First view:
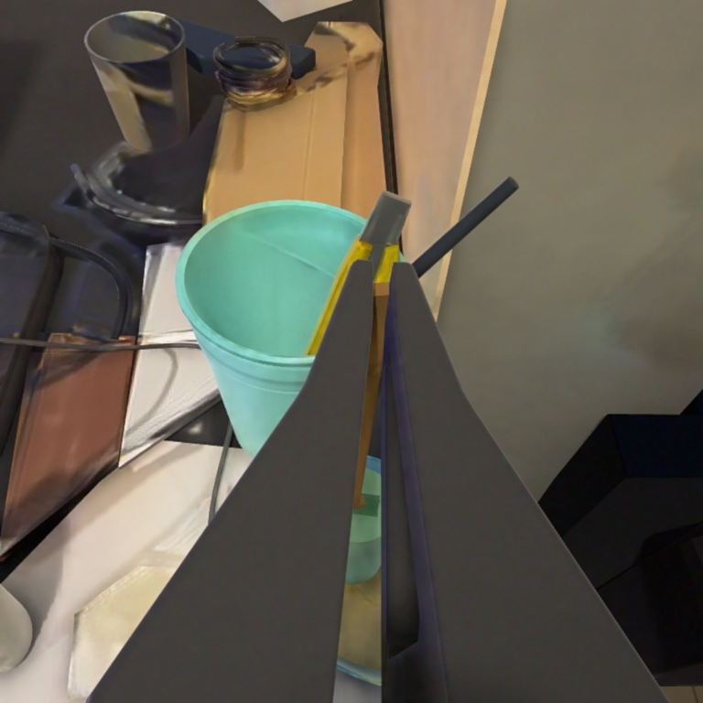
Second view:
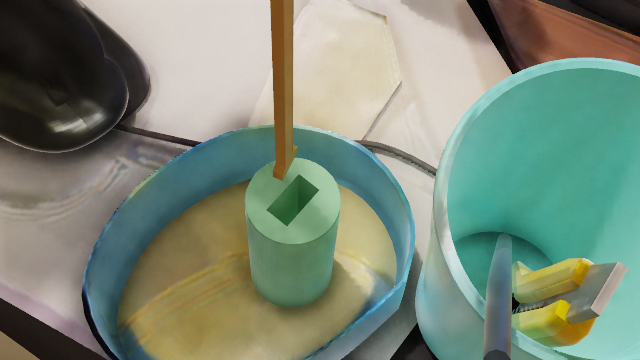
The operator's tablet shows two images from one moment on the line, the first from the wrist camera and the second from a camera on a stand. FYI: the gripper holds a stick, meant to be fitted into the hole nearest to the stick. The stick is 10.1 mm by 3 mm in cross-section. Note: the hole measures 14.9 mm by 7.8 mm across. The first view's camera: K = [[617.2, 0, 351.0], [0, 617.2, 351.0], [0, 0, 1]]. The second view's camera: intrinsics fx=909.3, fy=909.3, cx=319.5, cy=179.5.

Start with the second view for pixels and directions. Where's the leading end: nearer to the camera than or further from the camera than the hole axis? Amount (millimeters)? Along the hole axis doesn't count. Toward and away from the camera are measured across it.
further, 5.5 mm

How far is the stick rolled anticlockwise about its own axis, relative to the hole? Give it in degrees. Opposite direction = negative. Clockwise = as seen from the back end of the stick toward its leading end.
+15

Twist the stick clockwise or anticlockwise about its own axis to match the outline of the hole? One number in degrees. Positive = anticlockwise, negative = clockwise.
-15

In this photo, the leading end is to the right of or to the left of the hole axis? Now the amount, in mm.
left, 2.4 mm
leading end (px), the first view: (349, 505)
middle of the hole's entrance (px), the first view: (358, 503)
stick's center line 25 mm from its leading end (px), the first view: (352, 476)
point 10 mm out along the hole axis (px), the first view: (359, 493)
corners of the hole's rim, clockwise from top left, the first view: (338, 490), (380, 495), (378, 517), (335, 511)
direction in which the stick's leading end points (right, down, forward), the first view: [-0.04, 0.55, 0.83]
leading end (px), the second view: (285, 164)
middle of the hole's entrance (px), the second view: (292, 199)
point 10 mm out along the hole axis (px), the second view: (293, 184)
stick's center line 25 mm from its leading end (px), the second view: (284, 119)
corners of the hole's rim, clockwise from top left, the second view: (298, 174), (320, 189), (287, 226), (265, 210)
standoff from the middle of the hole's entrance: 11.4 mm
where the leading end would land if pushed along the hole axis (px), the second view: (285, 182)
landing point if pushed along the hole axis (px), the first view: (348, 517)
